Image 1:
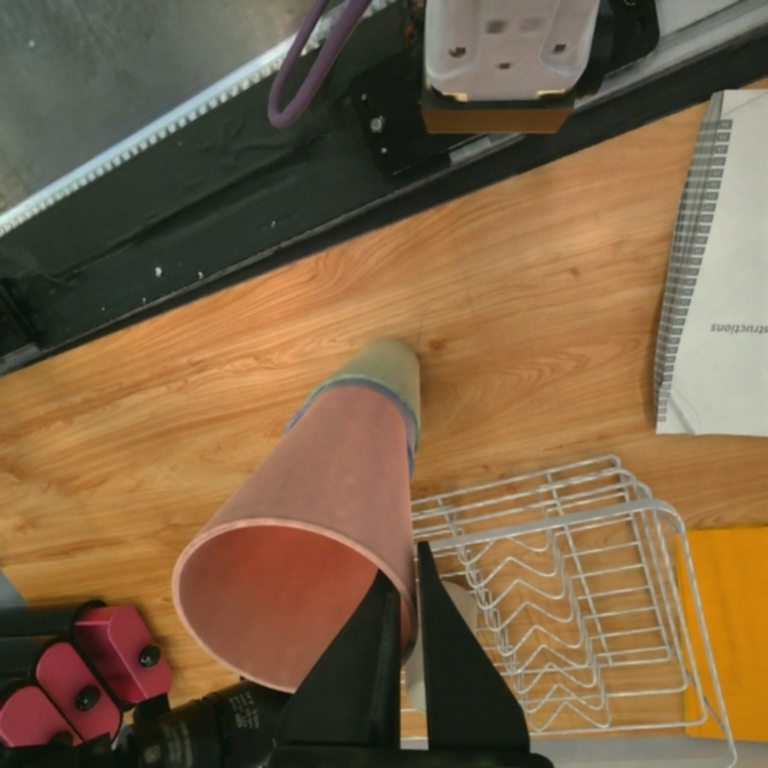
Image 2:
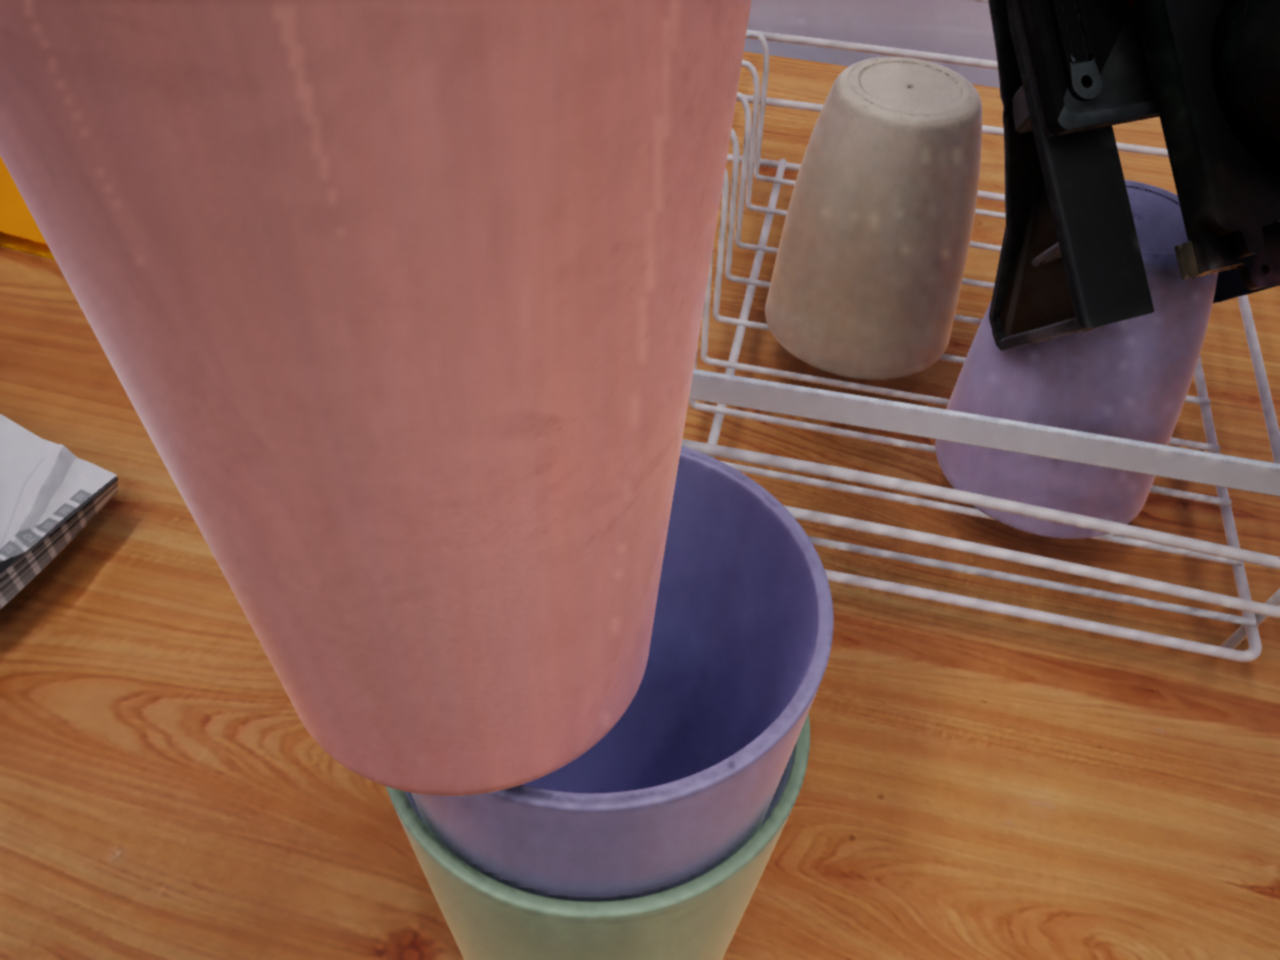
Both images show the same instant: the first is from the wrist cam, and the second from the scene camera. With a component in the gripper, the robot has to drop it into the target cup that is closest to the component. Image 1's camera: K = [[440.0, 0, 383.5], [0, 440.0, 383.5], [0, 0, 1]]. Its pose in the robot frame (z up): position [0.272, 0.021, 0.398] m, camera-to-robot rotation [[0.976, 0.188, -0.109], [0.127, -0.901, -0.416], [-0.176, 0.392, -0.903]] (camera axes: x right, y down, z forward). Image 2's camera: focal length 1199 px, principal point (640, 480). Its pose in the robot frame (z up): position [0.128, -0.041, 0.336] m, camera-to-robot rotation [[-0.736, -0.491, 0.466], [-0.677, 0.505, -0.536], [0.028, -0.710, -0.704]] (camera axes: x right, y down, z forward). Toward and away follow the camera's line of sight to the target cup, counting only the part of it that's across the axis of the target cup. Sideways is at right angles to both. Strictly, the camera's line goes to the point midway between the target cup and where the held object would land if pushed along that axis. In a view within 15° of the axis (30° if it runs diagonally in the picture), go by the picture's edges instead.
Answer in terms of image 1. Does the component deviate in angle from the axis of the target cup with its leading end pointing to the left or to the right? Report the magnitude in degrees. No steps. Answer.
left, 4 degrees
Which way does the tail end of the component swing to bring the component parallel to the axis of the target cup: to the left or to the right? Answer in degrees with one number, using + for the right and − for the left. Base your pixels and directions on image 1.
-4
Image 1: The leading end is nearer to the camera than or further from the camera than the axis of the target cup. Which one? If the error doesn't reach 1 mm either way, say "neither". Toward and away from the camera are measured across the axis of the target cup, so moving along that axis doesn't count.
nearer
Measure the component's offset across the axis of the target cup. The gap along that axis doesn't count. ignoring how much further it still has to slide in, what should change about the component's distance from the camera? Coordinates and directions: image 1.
make it farther
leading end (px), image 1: (355, 429)
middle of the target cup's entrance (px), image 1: (345, 459)
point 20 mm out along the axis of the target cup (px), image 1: (337, 478)
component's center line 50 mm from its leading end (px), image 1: (339, 479)
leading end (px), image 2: (472, 650)
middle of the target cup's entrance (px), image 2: (595, 593)
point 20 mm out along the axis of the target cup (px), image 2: (595, 518)
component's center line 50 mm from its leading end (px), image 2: (436, 424)
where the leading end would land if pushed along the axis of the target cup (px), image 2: (473, 660)
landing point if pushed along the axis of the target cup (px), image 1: (357, 427)
